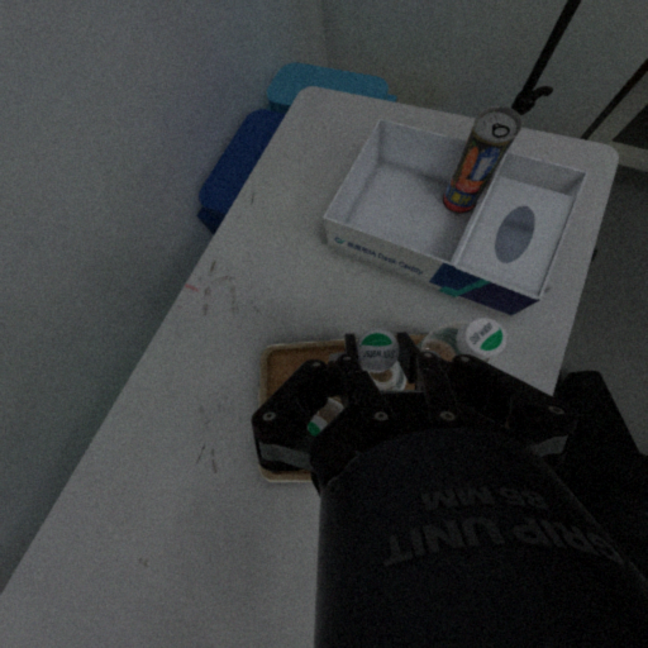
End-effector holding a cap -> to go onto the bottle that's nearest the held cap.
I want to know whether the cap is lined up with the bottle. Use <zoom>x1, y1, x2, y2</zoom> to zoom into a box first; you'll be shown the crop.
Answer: <zoom>320, 300, 450, 430</zoom>
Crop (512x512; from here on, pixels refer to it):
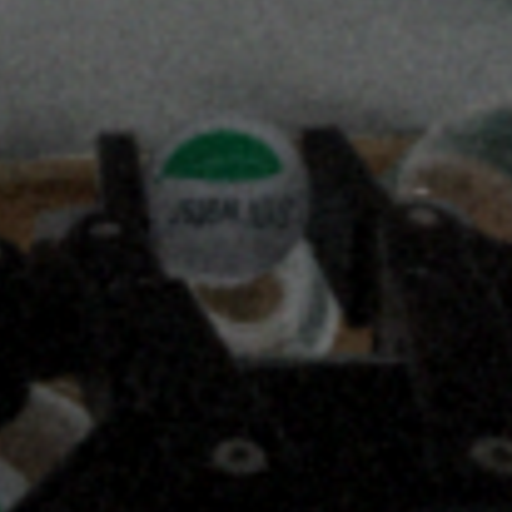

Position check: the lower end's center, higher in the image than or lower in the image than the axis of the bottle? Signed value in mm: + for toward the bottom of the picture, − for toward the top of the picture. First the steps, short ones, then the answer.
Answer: Lower end at (216, 203), bottle at (243, 270)
Gap along the axis ≈ 11.0 mm
Pushed straight on, it lands at (213, 211)
Its miss has a component of 58.7 px toward the top of the picture
Scale that way ≈ 4.84 px/mm
Offset = 58.7 / 4.84 = 12.1 mm
Answer: -12.1

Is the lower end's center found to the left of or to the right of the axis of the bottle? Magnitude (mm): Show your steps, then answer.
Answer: Lower end at (216, 203), bottle at (243, 270)
Gap along the axis ≈ 11.0 mm
Pushed straight on, it lands at (213, 211)
Its miss has a component of 27.3 px to the left
Scale that way ≈ 4.91 px/mm
Offset = 27.3 / 4.91 = 5.6 mm
Answer: 5.6 mm left

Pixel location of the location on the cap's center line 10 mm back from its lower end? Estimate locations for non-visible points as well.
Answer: (222, 196)

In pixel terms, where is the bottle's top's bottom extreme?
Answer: (247, 334)

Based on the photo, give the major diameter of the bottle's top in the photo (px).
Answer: 129

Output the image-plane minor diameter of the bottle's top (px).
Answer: 122

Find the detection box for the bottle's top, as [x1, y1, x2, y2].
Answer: [181, 208, 307, 333]

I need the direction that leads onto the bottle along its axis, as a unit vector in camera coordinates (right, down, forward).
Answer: [0.13, 0.26, 0.96]

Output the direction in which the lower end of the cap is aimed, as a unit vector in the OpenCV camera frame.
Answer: [0.06, 0.23, 0.97]

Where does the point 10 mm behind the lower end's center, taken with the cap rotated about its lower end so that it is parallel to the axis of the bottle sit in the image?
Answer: (218, 195)
